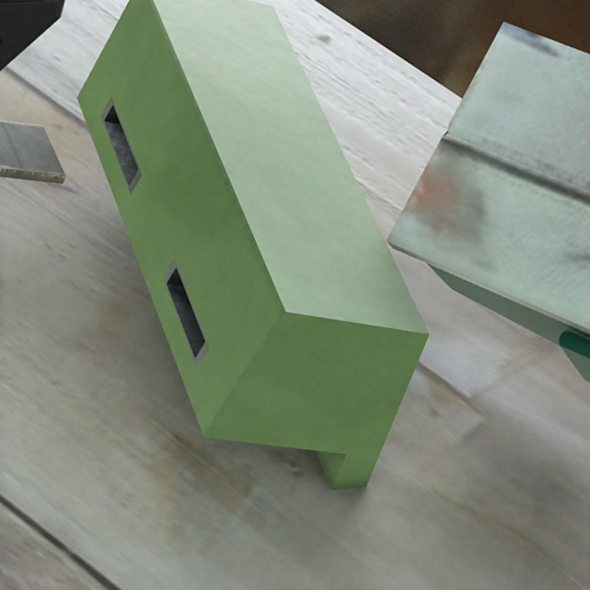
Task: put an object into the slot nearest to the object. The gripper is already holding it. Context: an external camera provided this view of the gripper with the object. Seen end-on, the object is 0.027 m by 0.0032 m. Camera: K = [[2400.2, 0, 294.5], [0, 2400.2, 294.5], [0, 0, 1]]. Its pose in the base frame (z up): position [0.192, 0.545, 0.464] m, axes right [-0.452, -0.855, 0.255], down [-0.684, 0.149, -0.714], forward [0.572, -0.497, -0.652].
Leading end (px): x=53, y=154
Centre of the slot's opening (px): x=120, y=144
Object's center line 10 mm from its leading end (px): x=22, y=150
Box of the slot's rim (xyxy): [103, 104, 138, 186]
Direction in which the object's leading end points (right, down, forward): [0.87, 0.08, 0.48]
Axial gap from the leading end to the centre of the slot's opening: 15.9 mm
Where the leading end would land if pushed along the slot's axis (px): x=99, y=162
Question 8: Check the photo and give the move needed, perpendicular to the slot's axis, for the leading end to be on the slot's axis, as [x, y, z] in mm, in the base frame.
[-6.2, -1.8, 12.5]
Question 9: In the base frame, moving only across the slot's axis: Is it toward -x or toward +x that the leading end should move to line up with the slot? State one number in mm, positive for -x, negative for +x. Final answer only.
6.2
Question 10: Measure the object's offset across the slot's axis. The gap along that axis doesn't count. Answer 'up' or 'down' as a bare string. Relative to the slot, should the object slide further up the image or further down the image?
up
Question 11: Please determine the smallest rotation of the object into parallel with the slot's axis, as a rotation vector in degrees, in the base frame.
[4, -1, 0]
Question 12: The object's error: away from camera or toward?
Away from the camera.
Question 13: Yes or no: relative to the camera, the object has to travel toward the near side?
Yes
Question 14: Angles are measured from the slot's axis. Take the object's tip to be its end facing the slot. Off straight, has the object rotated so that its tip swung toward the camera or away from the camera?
Toward the camera
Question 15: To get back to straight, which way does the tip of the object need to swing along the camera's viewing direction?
Away from the camera
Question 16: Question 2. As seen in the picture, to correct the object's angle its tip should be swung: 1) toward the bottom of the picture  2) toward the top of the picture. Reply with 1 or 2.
1
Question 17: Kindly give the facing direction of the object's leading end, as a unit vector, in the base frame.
[-0.17, -0.97, -0.15]
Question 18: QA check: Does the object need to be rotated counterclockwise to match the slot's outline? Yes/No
No
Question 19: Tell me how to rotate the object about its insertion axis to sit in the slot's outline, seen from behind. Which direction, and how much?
Clockwise, 6 degrees
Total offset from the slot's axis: 14.0 mm
